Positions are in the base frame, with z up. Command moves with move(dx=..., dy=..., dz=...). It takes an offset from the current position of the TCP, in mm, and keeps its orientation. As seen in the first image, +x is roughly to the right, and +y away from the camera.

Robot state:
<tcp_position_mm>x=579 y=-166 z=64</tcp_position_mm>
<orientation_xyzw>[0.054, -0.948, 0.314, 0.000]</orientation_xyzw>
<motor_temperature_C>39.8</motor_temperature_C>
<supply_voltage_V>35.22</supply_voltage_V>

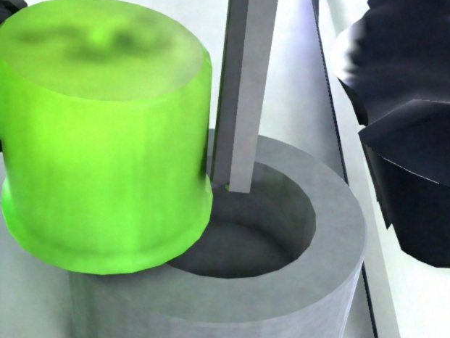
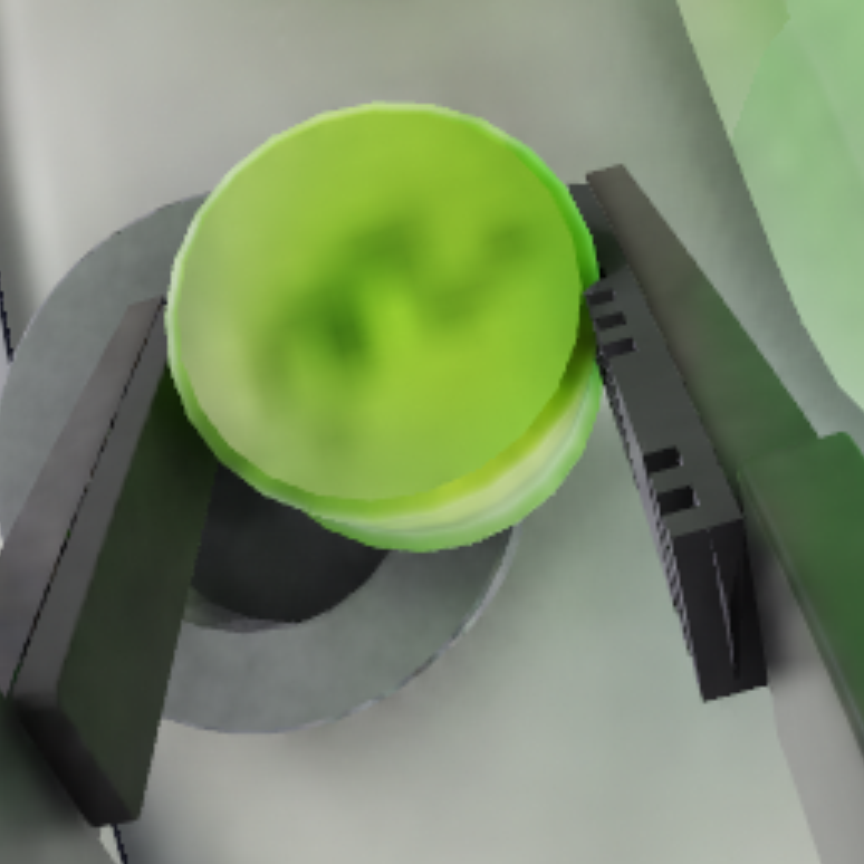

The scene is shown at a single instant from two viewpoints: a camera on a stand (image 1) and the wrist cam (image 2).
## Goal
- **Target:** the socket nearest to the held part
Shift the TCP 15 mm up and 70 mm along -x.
move(dx=-70, dy=0, dz=15)
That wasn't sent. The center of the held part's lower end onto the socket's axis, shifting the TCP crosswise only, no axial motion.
move(dx=21, dy=6, dz=0)
